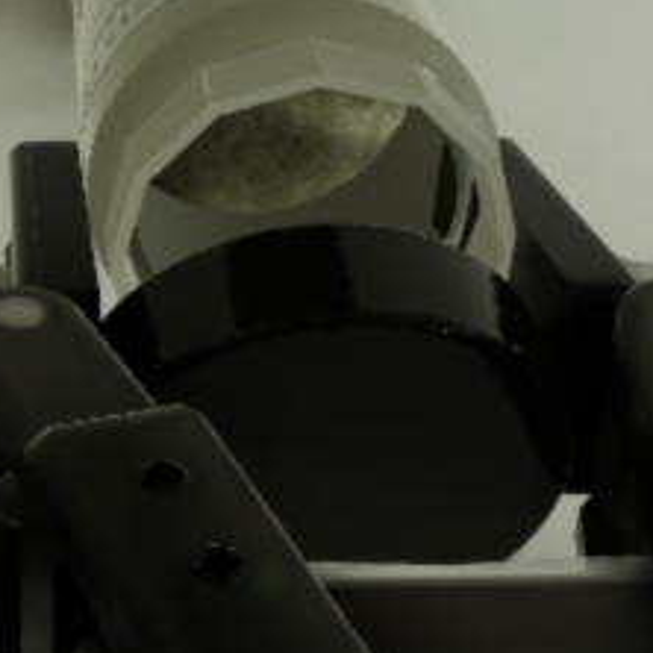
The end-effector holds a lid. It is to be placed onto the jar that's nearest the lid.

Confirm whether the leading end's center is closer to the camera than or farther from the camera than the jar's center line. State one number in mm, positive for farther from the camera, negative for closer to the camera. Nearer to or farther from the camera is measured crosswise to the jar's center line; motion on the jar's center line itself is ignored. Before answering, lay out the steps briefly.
Leading end at (300, 395), jar at (312, 259)
Gap along the axis ≈ 6.3 mm
Pushed straight on, it lands at (291, 357)
Its miss has a component of 89.2 px farther from the camera
Scale that way ≈ 8.63 px/mm
Offset = 89.2 / 8.63 = 10.3 mm
Answer: 10.3
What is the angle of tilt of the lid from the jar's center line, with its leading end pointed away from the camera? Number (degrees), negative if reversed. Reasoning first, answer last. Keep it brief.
If it were straight, the lid would be seen about 37° from end-on
It's seen about 49° from end-on
Its tail end leans 49 - 37 = 12° farther from the camera, so its leading end points closer to the camera
Answer: -12
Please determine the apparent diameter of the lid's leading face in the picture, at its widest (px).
475 px
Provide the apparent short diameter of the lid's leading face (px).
309 px
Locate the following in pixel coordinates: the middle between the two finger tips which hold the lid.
(251, 211)
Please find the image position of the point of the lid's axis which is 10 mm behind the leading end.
(318, 478)
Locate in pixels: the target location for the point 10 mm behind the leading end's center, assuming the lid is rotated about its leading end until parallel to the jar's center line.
(317, 460)
